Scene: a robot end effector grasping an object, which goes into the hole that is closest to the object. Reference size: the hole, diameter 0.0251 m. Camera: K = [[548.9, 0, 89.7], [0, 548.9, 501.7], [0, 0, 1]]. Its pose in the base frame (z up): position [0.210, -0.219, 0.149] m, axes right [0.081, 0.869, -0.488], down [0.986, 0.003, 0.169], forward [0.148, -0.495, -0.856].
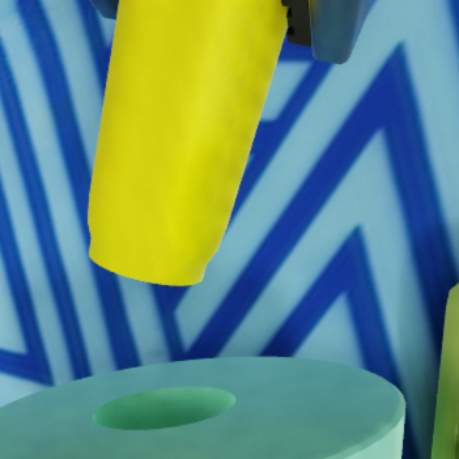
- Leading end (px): (146, 264)
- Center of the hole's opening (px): (162, 406)
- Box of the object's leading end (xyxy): [89, 245, 202, 285]
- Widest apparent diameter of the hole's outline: 144 px
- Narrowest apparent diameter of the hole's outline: 39 px
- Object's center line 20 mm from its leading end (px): (181, 110)
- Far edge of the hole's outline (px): (160, 388)
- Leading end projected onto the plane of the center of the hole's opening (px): (161, 409)
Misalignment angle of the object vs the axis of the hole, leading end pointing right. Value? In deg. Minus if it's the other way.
-19.9
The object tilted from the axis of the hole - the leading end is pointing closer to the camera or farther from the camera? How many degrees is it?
12.9° farther
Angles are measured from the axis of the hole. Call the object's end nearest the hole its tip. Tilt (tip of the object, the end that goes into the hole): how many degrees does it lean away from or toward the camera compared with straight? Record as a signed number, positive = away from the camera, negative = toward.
12.9°
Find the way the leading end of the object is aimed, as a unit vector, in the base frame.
[0.83, -0.45, -0.32]
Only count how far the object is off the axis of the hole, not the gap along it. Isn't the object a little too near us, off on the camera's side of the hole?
Yes
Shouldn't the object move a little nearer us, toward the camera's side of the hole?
No
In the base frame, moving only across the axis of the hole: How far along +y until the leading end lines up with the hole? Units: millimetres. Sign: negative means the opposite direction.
0
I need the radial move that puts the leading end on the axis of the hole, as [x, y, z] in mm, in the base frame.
[-0.6, -0.5, -1.8]
